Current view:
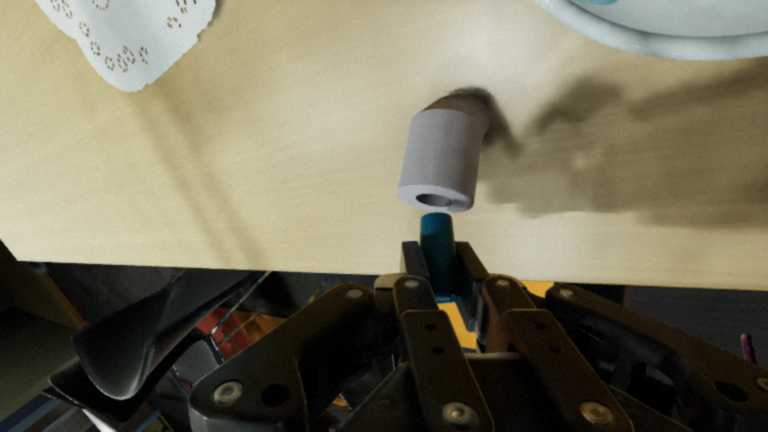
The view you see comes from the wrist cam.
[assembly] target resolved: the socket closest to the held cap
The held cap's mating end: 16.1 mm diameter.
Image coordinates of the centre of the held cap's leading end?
(436, 218)
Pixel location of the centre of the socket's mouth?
(434, 200)
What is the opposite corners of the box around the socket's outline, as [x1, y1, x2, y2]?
[415, 193, 453, 207]
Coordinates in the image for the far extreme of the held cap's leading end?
(435, 224)
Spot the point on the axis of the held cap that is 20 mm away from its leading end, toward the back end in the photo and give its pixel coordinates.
(437, 262)
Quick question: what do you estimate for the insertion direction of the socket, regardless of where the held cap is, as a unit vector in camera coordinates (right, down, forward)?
[0.19, -0.95, 0.26]
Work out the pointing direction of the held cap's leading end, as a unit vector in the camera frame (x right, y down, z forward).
[0.02, -0.92, 0.40]
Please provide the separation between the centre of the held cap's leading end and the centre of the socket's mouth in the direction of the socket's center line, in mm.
9.2 mm
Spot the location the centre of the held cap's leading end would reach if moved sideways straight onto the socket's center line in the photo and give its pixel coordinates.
(431, 219)
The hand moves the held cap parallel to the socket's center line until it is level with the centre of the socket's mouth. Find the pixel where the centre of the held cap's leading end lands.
(439, 198)
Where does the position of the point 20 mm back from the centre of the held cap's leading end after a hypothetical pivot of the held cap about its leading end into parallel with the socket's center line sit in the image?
(428, 263)
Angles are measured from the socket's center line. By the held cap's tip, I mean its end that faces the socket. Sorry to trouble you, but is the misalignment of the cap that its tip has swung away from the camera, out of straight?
Yes
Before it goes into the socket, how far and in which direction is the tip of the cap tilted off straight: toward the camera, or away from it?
7.6° away from the camera
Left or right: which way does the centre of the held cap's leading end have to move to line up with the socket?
left
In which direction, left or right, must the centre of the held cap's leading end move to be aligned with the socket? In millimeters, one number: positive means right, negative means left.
-2.0
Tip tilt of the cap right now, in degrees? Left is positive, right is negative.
+10.3°
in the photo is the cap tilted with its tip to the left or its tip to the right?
left
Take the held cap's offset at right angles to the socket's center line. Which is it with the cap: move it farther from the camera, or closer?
Move it farther from the camera, 3.8 mm.
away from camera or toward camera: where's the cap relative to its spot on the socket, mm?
toward camera, 3.8 mm
